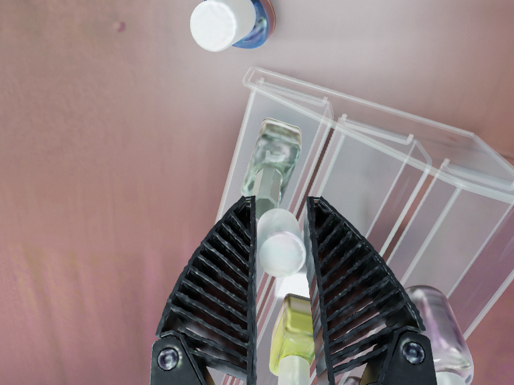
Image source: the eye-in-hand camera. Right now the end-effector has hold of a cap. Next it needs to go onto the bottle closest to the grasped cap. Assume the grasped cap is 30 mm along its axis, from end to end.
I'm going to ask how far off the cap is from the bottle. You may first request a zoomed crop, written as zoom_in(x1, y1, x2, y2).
zoom_in(190, 170, 350, 330)
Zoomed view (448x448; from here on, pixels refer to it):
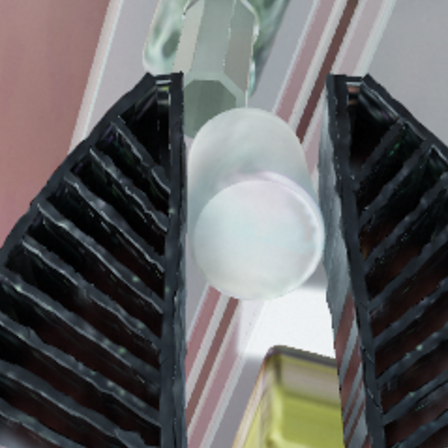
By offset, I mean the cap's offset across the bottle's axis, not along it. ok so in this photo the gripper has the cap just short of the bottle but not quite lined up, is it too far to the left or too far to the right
too far to the right
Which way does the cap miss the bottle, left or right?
right
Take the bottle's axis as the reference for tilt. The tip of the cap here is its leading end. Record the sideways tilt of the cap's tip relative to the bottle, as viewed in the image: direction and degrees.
Left, 3°
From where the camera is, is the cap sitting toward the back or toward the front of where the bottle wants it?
back
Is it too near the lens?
No
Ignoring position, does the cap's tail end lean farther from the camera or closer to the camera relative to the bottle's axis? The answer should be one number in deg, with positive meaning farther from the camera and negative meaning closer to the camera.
-17
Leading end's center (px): (246, 163)
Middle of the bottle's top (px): (205, 105)
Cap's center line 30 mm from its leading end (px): (257, 240)
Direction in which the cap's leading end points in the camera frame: [0.01, -0.21, 0.98]
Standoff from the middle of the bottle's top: 8.3 mm
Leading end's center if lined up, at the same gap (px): (200, 135)
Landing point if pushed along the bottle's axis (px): (249, 132)
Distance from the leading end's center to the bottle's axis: 7.7 mm
